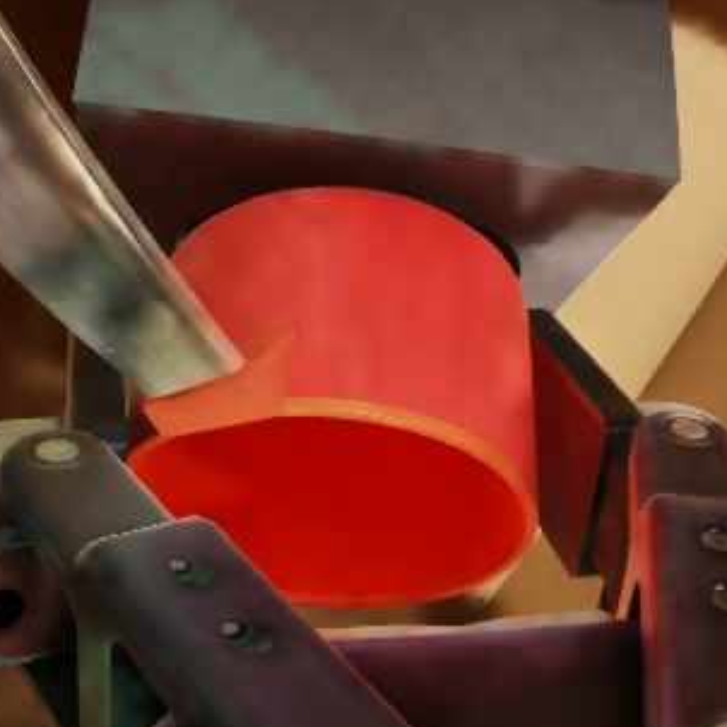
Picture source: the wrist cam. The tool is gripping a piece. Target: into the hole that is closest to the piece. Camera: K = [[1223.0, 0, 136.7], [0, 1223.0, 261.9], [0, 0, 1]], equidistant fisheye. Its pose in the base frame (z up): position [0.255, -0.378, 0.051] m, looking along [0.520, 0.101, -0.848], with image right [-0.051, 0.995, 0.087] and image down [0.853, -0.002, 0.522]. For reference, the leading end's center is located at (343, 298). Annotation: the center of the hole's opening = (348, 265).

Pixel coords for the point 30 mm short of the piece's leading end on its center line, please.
(326, 487)
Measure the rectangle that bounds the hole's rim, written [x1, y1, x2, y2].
[177, 193, 520, 321]
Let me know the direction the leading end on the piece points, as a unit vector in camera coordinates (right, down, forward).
[0.17, -0.77, 0.61]
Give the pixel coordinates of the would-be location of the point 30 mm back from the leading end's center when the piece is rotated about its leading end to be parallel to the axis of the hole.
(323, 511)
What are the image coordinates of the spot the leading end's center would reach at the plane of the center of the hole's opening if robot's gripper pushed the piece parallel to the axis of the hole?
(349, 223)
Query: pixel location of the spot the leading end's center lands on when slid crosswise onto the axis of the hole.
(342, 334)
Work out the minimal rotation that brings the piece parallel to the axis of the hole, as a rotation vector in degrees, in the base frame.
[-1, 17, 5]
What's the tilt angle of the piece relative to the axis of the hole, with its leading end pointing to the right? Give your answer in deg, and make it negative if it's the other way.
0
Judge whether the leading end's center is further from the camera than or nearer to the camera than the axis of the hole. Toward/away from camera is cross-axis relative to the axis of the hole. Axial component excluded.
nearer
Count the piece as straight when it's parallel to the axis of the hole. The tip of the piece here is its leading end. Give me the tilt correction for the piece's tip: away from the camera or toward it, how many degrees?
Toward the camera, 18°
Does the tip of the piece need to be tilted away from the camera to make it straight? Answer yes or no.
no
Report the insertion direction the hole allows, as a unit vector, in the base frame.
[-0.62, 0.17, -0.76]
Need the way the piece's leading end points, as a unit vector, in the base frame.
[-0.35, 0.23, -0.91]
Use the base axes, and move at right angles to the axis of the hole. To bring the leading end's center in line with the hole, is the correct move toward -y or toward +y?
+y
